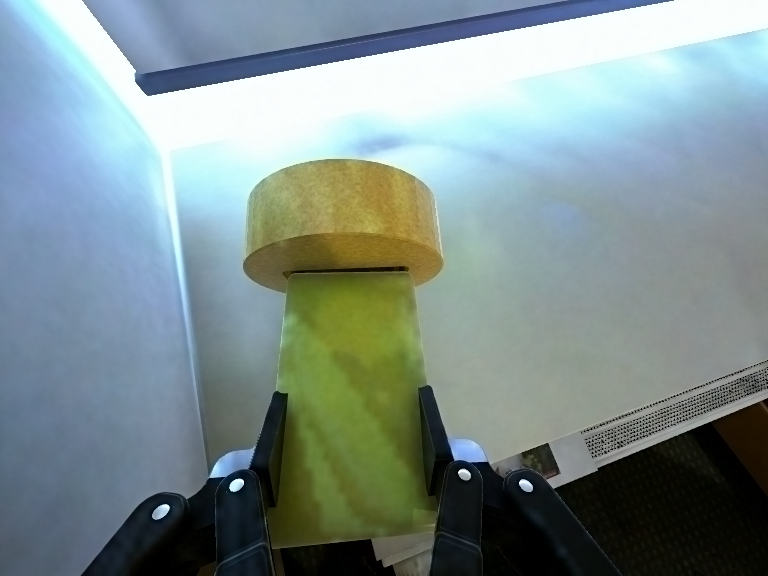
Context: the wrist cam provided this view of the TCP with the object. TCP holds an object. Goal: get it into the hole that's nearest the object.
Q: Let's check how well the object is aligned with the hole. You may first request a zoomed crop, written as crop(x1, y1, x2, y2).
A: crop(140, 136, 580, 576)
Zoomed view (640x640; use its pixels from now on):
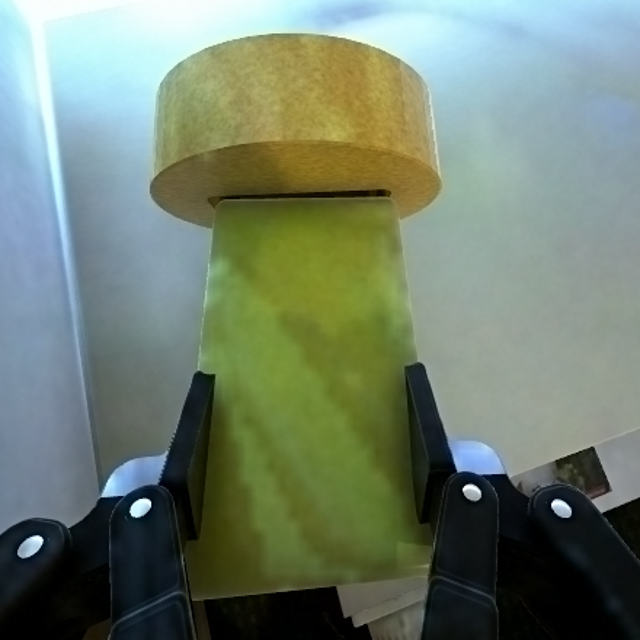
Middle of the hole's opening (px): (301,203)
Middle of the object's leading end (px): (308,209)
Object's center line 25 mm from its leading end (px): (309,268)
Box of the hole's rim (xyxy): [203, 188, 392, 216]
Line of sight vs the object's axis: 58°
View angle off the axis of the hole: 72°
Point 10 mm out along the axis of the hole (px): (302,227)
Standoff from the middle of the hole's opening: 3.4 mm
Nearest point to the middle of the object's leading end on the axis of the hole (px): (302,211)
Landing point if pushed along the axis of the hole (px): (307,201)
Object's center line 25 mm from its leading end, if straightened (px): (310,273)

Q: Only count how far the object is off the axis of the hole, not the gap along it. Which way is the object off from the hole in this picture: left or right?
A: right

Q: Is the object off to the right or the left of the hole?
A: It's off to the right.

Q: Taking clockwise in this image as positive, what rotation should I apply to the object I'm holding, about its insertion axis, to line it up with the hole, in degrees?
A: -3°

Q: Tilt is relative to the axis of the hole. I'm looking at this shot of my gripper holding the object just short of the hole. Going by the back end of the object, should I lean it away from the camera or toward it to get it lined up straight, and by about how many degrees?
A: Away from the camera, 14°

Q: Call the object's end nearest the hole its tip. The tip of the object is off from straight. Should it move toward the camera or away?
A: toward

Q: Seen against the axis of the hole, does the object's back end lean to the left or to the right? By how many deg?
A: Left, 1°

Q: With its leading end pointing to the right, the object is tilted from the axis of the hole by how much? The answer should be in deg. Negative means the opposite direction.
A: 1
